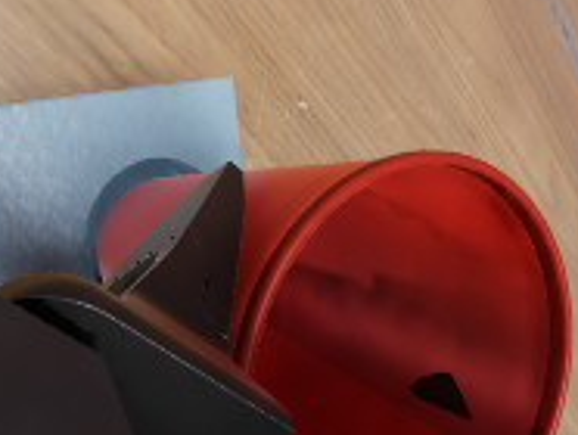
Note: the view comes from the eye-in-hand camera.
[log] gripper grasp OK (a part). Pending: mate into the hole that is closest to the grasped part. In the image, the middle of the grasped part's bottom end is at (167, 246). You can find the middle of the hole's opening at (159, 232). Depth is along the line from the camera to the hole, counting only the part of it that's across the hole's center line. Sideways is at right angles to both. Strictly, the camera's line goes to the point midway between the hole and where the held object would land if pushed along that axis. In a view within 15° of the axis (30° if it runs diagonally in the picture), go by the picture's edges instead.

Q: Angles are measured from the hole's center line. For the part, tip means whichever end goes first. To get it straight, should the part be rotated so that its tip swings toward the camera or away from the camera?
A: Toward the camera
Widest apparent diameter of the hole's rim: 153 px
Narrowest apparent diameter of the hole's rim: 134 px
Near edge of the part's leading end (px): (103, 220)
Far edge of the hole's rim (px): (217, 256)
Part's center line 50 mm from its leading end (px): (223, 272)
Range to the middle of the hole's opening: 23.8 cm
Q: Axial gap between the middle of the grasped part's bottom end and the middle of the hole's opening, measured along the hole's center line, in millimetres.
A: Hard to tell from this far: probably 0 to 23 mm. A closer look would settle it.
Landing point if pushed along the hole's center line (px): (156, 241)
